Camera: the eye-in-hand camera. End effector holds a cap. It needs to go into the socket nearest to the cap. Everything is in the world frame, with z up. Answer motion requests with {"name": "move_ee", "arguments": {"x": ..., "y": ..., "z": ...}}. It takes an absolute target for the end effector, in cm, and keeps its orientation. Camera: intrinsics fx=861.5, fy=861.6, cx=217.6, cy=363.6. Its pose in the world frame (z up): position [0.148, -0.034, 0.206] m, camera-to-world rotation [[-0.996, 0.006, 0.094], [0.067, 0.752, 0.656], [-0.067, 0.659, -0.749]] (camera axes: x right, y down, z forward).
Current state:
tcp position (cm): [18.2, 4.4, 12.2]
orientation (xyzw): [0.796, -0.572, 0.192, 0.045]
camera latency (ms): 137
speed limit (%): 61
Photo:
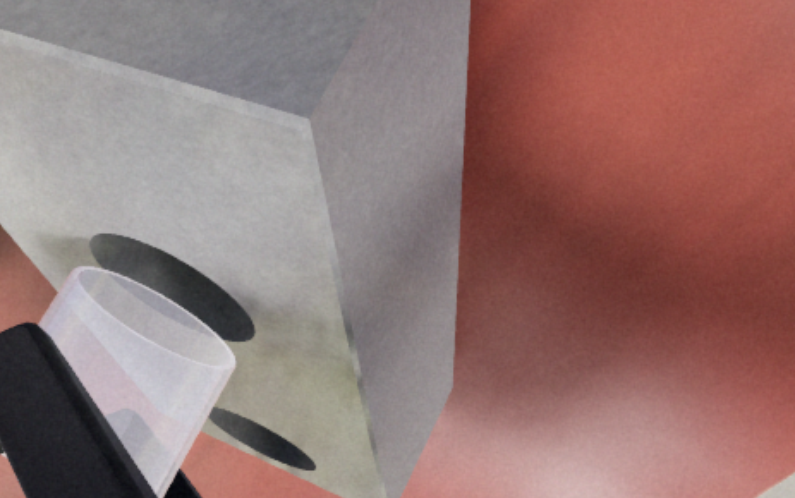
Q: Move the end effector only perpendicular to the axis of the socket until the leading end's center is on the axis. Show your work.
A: Now at [18.2, 4.4, 12.2]
Move by [0.0, 0.1, -0.1]
x: 18.2 + 0.0 = 18.2
y: 4.4 + 0.1 = 4.5
z: 12.2 - 0.1 = 12.1
Answer: {"name": "move_ee", "arguments": {"x": 18.2, "y": 4.5, "z": 12.1}}

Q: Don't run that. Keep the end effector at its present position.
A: {"name": "move_ee", "arguments": {"x": 18.2, "y": 4.4, "z": 12.2}}
